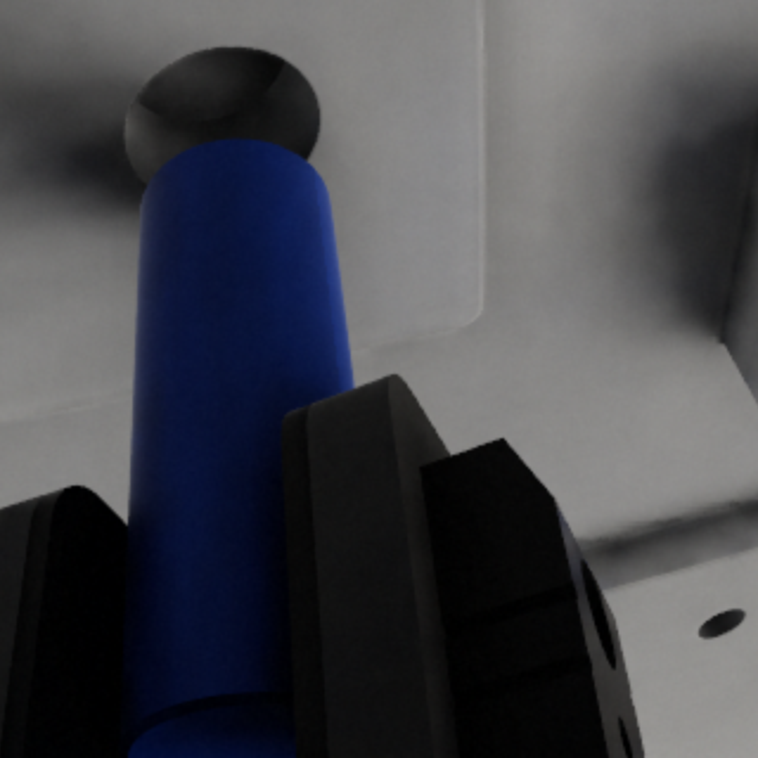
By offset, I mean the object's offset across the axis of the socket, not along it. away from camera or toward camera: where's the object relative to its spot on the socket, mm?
away from camera, 4 mm
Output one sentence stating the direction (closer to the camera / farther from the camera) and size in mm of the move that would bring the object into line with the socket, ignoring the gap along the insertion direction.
Move it 4 mm closer to the camera.
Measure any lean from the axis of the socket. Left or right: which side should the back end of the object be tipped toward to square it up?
Right
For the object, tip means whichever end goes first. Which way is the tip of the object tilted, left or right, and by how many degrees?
Right, 7 degrees
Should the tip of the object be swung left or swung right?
It should be swung left.
